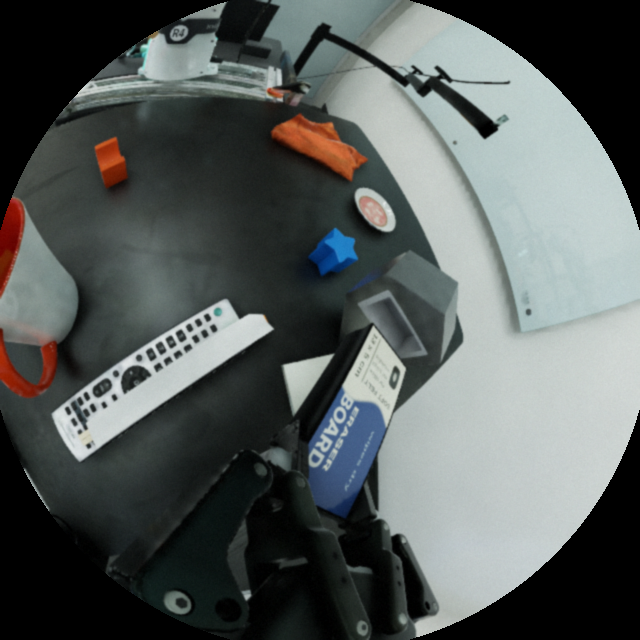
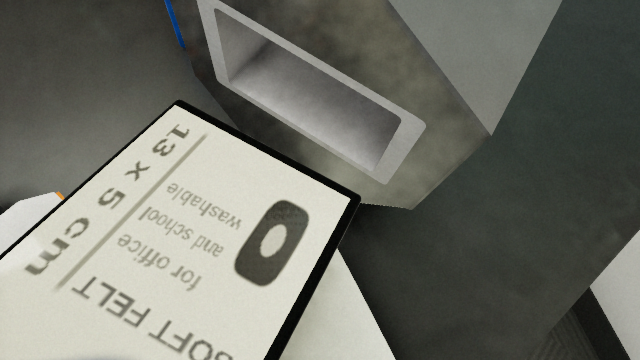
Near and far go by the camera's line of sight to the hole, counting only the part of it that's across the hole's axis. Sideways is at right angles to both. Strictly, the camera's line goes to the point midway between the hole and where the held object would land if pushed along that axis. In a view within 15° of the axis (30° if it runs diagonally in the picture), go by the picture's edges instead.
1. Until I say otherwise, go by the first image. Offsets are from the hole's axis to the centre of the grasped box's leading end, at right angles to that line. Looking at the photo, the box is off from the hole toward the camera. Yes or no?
No
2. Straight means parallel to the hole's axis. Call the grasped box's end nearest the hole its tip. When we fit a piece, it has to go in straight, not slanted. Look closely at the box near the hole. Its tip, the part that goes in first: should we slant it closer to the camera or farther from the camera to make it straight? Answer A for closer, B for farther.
A
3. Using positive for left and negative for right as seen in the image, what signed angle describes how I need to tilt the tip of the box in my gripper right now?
-10°
